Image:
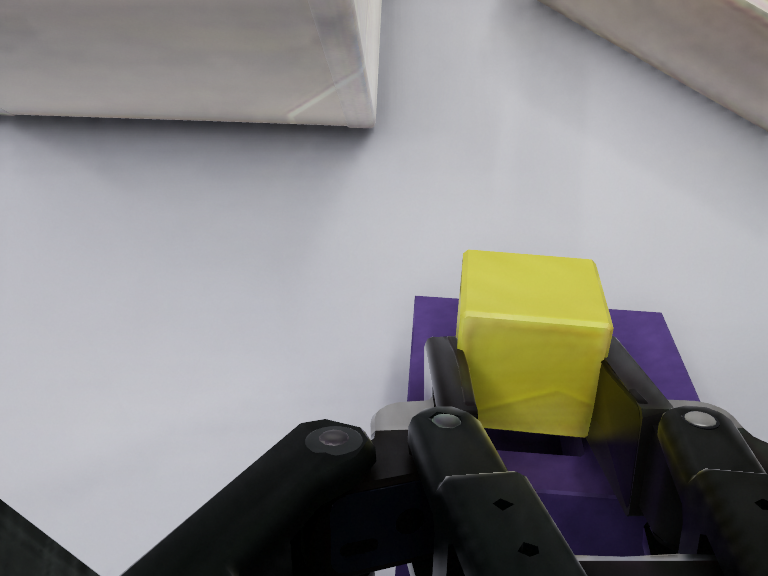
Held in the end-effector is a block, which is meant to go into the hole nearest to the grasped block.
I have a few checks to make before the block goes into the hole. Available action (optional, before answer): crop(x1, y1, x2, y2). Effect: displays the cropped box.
crop(310, 200, 640, 530)
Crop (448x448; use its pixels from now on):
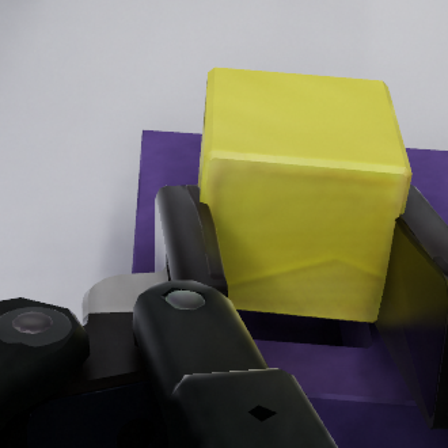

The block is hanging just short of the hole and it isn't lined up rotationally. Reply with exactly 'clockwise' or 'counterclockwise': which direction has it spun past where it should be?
clockwise

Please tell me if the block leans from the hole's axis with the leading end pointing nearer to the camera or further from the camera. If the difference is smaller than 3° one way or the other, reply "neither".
neither

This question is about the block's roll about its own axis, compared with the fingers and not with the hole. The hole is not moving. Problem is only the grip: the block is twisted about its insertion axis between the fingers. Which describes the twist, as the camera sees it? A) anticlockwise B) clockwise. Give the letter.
B

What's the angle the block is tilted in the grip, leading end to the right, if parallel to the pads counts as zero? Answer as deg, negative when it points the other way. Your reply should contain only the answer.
-1
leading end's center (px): (281, 263)
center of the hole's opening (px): (268, 281)
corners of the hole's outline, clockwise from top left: (178, 224), (349, 236), (373, 349), (176, 333)
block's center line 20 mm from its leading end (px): (296, 166)
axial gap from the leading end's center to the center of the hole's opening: 4.6 mm
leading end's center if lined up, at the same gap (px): (272, 261)
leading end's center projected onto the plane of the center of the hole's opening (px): (277, 283)
